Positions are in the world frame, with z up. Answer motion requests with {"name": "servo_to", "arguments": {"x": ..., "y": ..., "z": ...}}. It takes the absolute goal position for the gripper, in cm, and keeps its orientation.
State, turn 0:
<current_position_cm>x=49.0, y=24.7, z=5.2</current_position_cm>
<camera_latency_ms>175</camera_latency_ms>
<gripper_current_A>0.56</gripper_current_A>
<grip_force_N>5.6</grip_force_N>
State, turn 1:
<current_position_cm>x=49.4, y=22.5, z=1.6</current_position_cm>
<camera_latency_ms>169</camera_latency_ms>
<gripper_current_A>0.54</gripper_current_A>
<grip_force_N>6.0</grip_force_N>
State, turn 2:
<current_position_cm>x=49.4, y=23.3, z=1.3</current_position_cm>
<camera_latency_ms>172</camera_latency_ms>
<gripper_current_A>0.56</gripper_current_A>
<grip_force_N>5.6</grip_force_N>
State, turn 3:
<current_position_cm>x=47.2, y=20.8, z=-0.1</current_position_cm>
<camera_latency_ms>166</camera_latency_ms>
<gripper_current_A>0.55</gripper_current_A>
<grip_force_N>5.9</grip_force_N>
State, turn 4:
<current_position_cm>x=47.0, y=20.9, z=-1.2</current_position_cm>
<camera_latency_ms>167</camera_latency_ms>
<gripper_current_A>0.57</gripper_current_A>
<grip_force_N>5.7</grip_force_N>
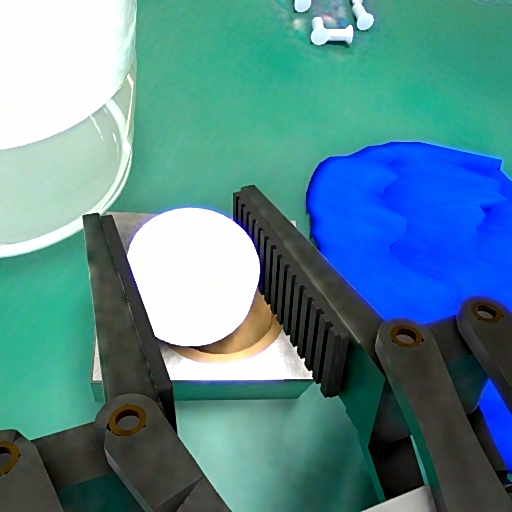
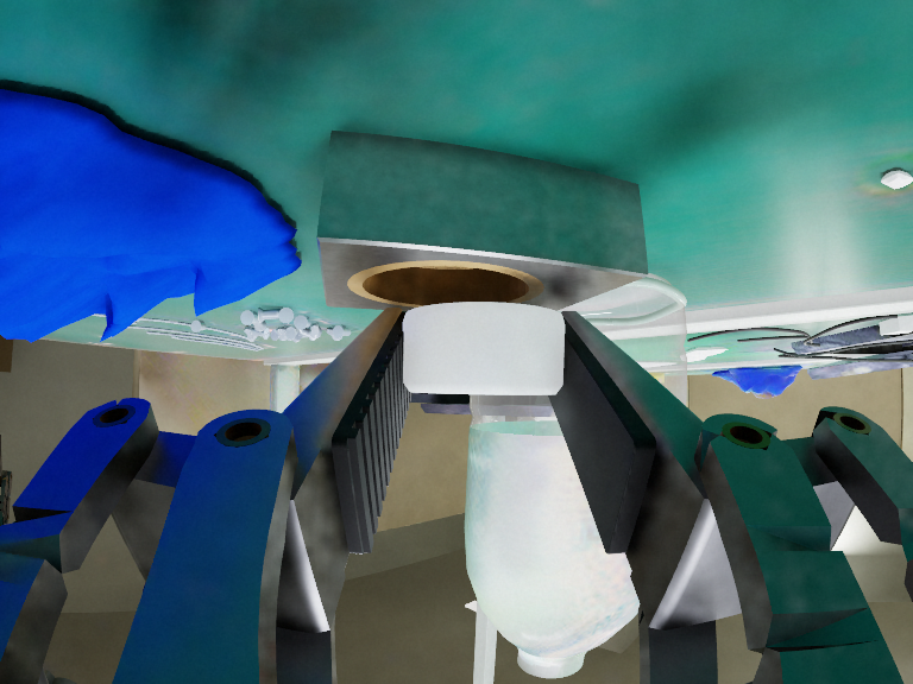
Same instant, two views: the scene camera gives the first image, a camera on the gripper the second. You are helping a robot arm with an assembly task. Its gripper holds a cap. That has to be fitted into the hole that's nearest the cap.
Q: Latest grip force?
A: 5.7 N
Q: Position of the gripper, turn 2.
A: x=49.4, y=23.3, z=1.3
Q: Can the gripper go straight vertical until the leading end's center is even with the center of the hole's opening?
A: {"name": "servo_to", "arguments": {"x": 47.0, "y": 20.9, "z": -1.8}}
